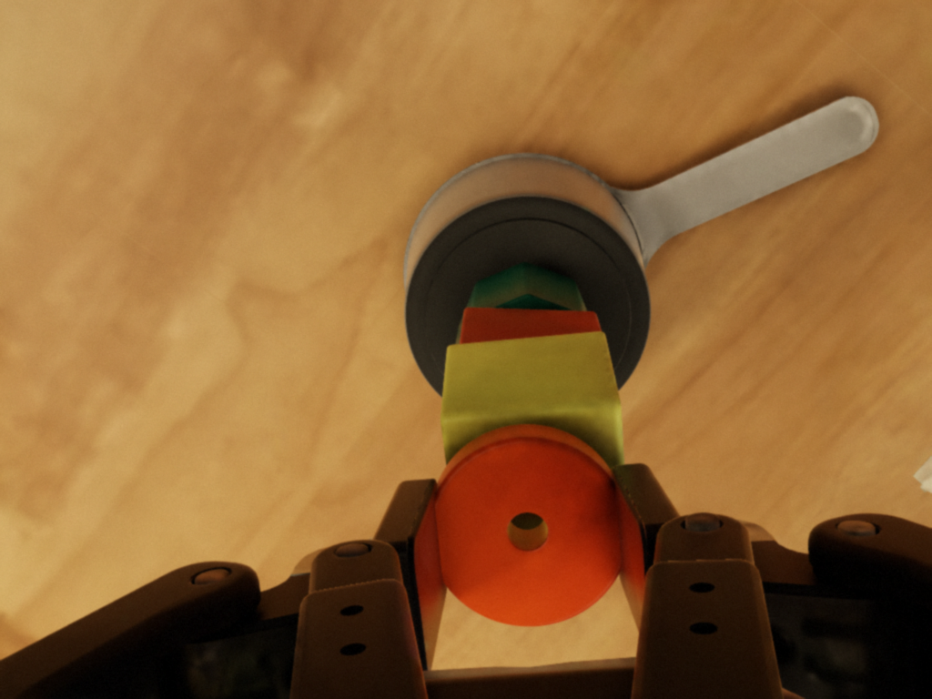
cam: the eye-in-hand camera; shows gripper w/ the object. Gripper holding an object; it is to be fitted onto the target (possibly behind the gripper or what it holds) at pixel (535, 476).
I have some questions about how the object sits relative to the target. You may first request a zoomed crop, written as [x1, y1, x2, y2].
[310, 350, 650, 690]
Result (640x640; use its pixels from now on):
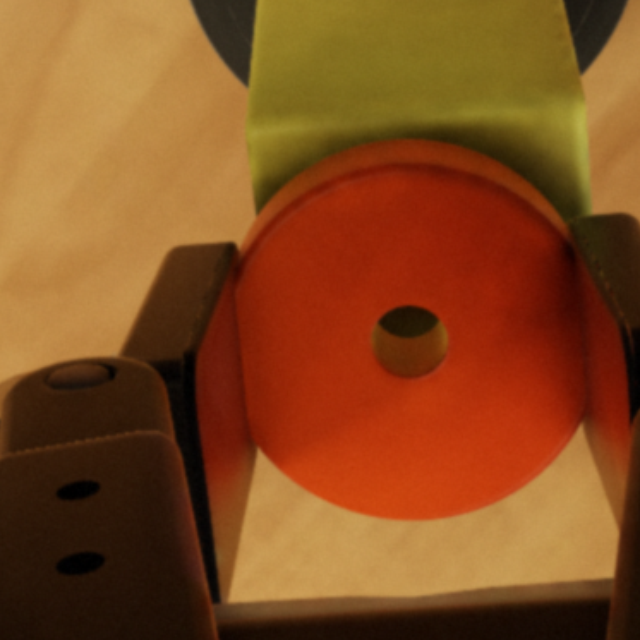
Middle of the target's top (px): (425, 236)
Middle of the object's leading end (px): (408, 308)
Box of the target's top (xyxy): [242, 95, 601, 369]
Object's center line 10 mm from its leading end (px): (410, 348)
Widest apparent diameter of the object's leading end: 360 px
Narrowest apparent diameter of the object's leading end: 337 px
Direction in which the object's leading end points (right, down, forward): [0.05, -0.19, 0.98]
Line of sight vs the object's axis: 22°
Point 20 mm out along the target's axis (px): (432, 337)
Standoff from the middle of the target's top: 3.0 mm
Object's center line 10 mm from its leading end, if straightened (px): (410, 360)
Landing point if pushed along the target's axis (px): (407, 294)

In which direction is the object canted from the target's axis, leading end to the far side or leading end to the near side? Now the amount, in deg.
8° to the far side

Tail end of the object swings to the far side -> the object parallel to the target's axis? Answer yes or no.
Yes

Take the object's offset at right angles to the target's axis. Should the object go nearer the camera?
Yes

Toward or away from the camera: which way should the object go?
Toward the camera
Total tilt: 8°
